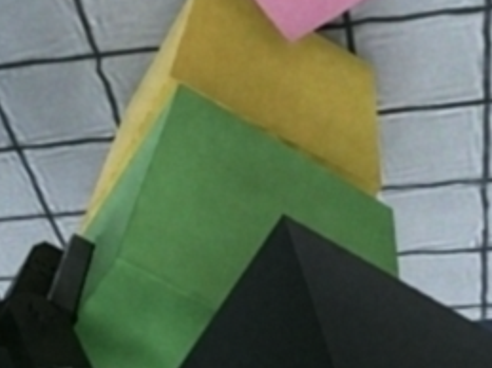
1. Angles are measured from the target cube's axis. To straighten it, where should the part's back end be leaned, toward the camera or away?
It should be leaned away from the camera.
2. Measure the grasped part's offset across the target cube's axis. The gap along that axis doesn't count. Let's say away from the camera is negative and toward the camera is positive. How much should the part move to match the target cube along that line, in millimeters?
-4.3 mm
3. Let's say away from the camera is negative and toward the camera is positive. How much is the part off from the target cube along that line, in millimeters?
+4.3 mm
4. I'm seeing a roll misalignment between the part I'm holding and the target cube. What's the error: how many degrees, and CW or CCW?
2° CW
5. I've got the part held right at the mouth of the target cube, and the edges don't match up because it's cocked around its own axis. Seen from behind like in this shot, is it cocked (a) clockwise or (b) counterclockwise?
a
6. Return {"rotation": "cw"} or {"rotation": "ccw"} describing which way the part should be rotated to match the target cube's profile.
{"rotation": "ccw"}
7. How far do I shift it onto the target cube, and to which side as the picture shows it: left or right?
1.6 mm to the left
